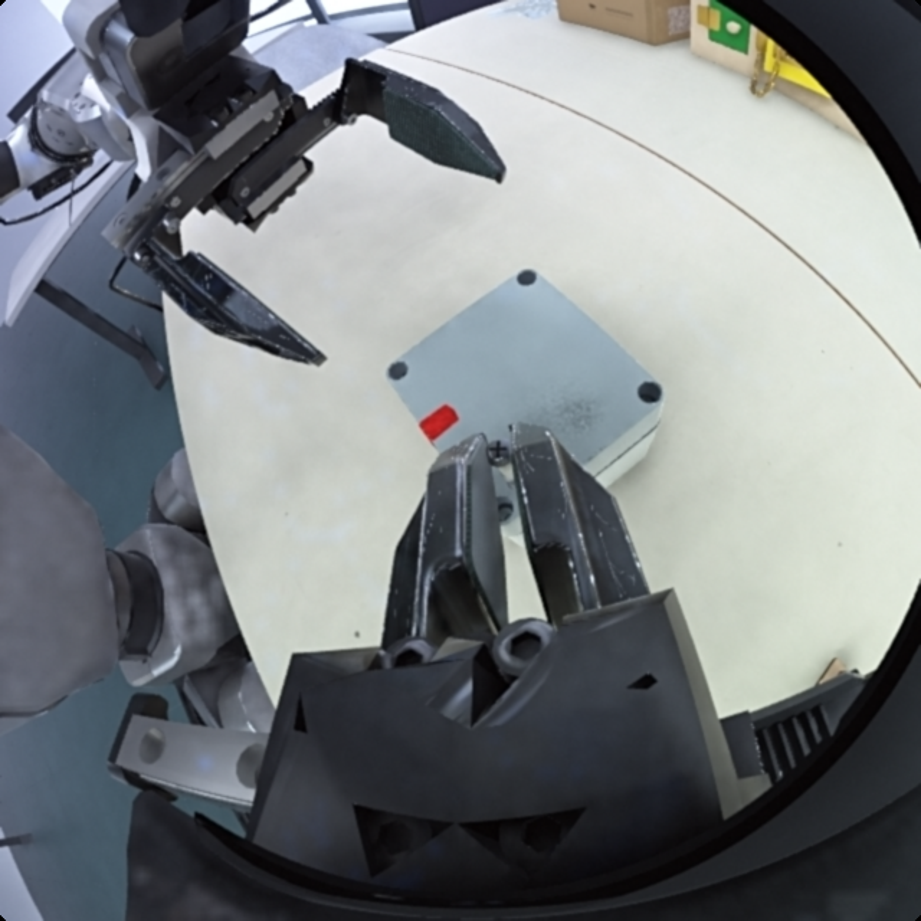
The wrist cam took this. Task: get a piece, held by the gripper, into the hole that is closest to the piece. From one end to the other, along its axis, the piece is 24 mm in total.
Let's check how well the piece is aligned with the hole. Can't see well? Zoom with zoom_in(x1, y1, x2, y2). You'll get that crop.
zoom_in(460, 460, 610, 610)
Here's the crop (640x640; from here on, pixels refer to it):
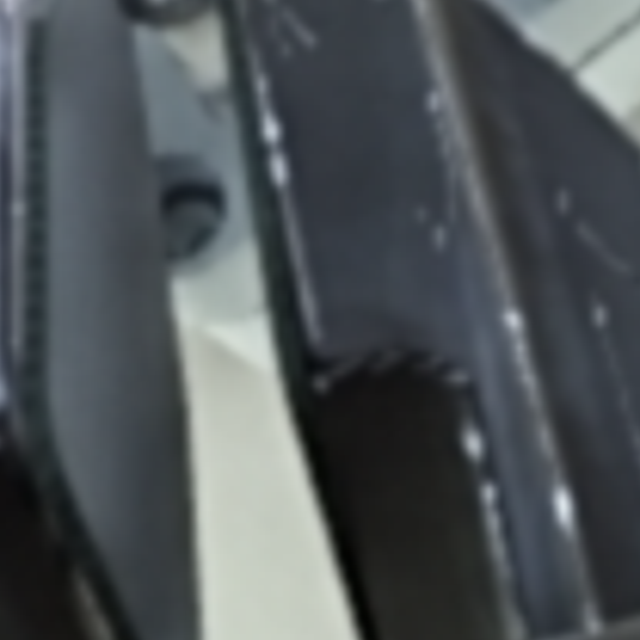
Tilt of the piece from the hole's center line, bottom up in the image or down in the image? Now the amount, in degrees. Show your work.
Bottom at [237, 102]
10 mm back along its center line: [209, 45]
If it were straight, that would be at [213, 60]
The difference has a component of 15.1 px up in the image
At about 15.72 px/mm, that's 15.1 / 15.72 = 1.0 mm
Its top leans asin(1.0 / 10) = 6° that way, so its bottom points down in the image
=> 6° down
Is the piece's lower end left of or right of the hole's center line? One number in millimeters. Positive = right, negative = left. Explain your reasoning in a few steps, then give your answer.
Bottom at [237, 102], hole at [171, 206]
Gap along the axis ≈ 16.3 mm
Pushed straight in, it lands at [269, 158]
Its miss has a component of 99.6 px right
Scale that way ≈ 13.36 px/mm
Offset = 99.6 / 13.36 = 7.5 mm
=> 7.5
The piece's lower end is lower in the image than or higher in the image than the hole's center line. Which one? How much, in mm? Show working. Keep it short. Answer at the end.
Bottom at [237, 102], hole at [171, 206]
Gap along the axis ≈ 16.3 mm
Pushed straight in, it lands at [269, 158]
Its miss has a component of 41.5 px up in the image
Scale that way ≈ 13.16 px/mm
Offset = 41.5 / 13.16 = 3.2 mm
=> 3.2 mm higher
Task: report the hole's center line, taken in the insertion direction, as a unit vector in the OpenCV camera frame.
[0.26, 0.30, 0.91]
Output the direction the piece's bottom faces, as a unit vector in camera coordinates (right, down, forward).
[0.28, 0.39, 0.87]
